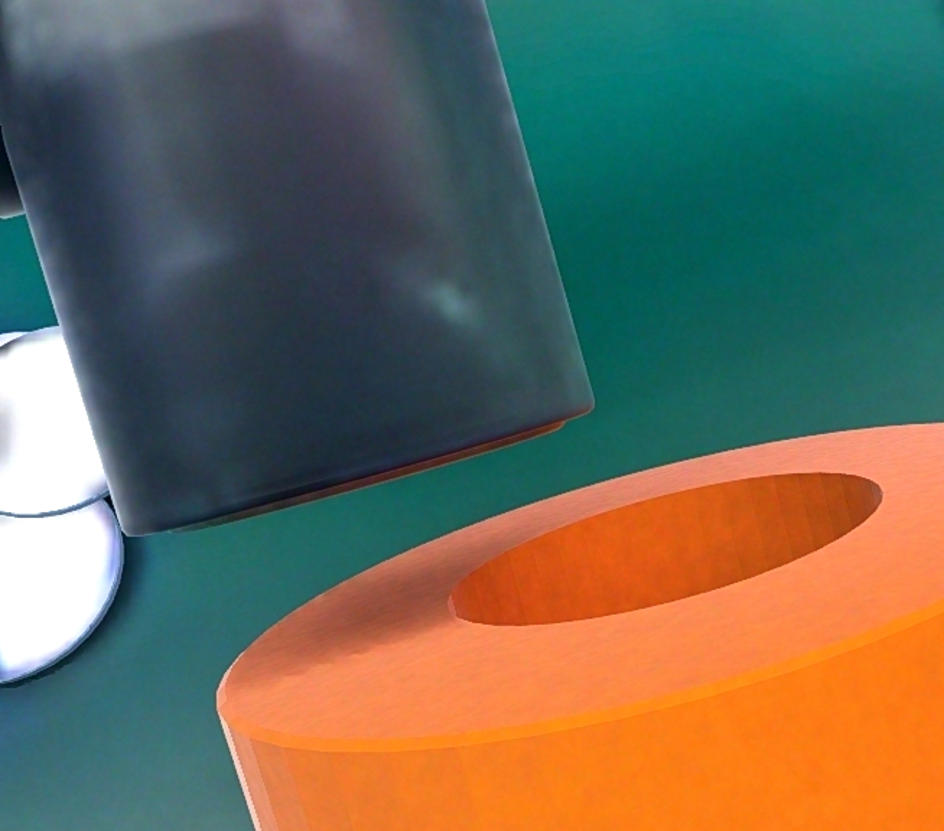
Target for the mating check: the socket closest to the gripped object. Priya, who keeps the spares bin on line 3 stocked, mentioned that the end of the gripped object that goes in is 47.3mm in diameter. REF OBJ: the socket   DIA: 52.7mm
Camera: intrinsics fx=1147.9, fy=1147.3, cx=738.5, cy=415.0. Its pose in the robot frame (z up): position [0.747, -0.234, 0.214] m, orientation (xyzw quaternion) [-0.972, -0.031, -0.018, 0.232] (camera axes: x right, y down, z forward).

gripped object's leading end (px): (377, 477)
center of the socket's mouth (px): (666, 538)
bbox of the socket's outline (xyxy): [447, 472, 881, 626]
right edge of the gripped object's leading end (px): (597, 417)
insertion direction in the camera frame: [0.23, 0.96, 0.14]
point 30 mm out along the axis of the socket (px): (604, 294)
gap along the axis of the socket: 17.4 mm
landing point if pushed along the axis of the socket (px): (423, 634)
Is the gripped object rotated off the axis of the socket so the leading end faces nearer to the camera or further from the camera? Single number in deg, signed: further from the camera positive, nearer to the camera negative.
-5
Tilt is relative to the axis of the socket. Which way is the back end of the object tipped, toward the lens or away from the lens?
Away from the lens
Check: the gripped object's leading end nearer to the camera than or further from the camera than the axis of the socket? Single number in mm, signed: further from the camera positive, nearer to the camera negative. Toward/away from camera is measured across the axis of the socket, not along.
-11.1
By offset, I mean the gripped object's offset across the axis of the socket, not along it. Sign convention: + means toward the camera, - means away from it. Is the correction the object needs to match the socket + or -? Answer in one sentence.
The correction is -.
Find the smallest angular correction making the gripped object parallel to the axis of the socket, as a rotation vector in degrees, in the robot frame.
[5, 2, 0]
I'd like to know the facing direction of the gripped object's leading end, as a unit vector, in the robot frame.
[0.32, -0.82, -0.47]
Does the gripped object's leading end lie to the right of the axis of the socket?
no
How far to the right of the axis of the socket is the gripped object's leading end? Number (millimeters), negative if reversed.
-28.7
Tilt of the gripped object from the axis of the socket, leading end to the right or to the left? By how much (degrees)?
0°
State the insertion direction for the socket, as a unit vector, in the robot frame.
[0.30, -0.78, -0.55]
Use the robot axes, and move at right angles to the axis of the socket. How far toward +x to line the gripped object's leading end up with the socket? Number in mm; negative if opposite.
24.4
